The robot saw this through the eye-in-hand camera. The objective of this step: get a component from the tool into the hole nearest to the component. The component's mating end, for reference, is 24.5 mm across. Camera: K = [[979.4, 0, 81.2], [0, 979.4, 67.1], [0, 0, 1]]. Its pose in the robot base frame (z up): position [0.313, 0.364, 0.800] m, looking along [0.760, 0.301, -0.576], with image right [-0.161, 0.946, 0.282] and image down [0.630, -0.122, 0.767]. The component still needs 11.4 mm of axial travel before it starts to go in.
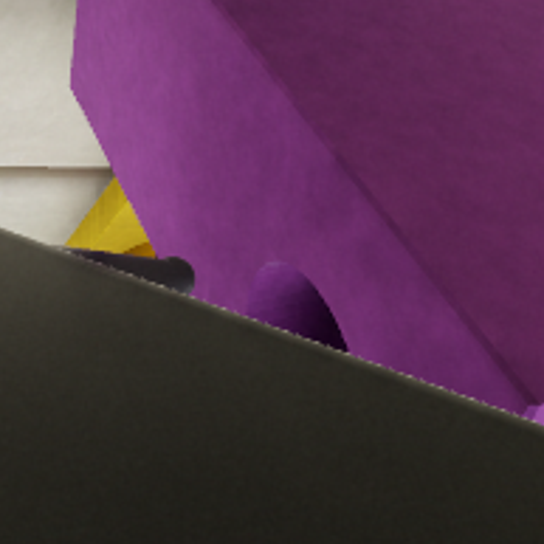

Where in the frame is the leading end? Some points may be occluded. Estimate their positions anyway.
(192, 274)
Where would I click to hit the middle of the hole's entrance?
(298, 370)
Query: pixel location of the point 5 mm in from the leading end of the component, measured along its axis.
(160, 280)
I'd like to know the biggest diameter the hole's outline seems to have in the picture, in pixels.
233 px
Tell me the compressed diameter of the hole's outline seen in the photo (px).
98 px
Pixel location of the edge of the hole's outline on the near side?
(352, 365)
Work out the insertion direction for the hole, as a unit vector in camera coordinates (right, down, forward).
[0.95, -0.12, 0.30]
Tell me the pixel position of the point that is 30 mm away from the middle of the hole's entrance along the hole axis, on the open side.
(90, 421)
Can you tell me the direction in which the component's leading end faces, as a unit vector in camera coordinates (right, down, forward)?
[0.90, -0.07, 0.44]
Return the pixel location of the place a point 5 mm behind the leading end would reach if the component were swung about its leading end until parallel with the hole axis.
(158, 281)
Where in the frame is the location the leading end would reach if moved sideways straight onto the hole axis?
(222, 389)
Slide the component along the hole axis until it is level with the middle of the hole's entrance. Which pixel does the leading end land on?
(265, 259)
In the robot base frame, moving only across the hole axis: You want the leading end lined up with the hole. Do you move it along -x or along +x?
+x
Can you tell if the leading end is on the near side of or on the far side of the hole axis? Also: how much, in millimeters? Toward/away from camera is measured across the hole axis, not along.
Far side, 1.0 mm
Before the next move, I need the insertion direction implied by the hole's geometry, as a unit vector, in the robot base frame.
[0.00, 1.00, 0.00]
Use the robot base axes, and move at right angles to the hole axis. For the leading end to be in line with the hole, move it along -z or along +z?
+z
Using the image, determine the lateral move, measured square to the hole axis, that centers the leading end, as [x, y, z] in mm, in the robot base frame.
[4.4, 0.0, 14.8]
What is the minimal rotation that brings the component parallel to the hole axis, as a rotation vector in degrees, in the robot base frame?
[3, 0, 8]
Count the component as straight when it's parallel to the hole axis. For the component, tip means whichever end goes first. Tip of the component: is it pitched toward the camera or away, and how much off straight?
Away, 9°
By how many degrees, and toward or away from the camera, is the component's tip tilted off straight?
9 degrees, away from the camera.
